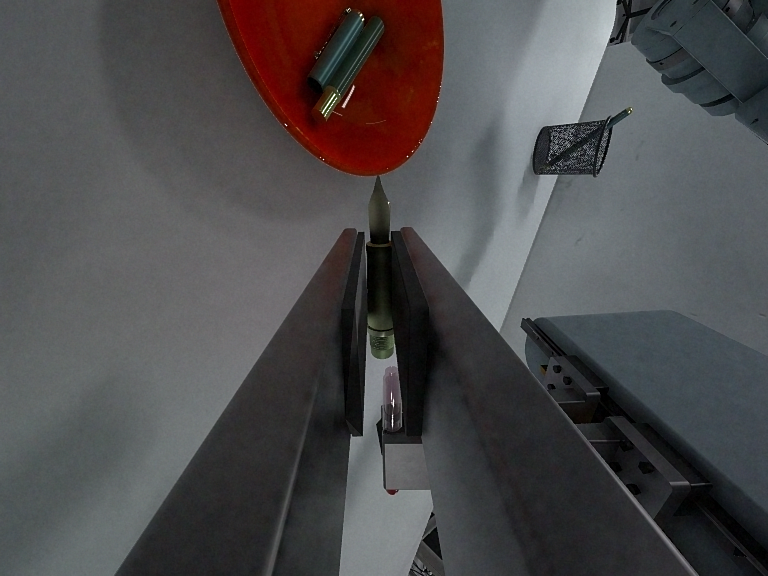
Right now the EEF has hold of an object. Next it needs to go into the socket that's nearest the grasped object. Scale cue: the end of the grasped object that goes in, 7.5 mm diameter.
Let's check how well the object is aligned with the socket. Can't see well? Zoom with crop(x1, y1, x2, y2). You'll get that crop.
crop(340, 340, 440, 440)
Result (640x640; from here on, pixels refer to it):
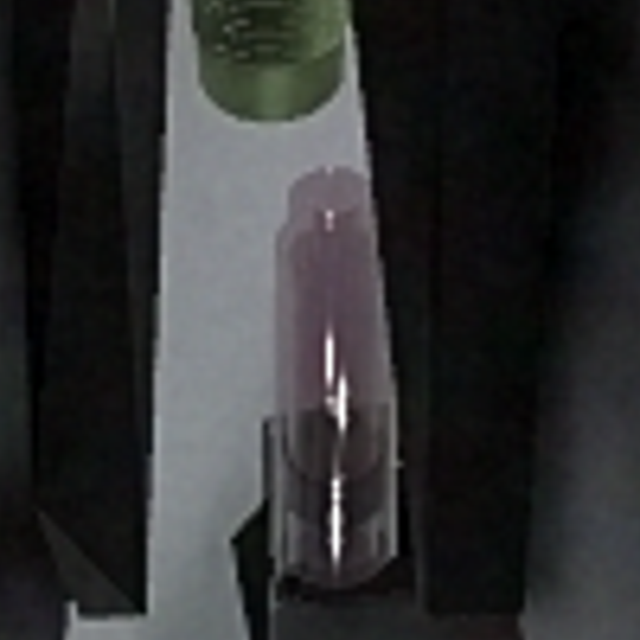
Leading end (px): (334, 198)
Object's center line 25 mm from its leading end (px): (334, 507)
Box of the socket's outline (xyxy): [209, 42, 333, 118]
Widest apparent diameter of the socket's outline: 124 px
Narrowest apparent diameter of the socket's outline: 77 px
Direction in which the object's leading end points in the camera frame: [-0.01, -0.91, -0.41]
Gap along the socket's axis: 7 mm
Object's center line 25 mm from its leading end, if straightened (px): (335, 510)
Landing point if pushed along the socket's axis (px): (334, 104)

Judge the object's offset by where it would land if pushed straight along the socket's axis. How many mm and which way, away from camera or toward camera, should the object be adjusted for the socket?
2 mm away from the camera.

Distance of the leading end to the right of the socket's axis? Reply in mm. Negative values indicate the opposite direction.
4

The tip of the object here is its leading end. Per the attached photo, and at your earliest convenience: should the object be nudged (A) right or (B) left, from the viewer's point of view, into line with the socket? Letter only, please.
B

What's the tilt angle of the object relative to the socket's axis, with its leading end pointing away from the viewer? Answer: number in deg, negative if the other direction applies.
0
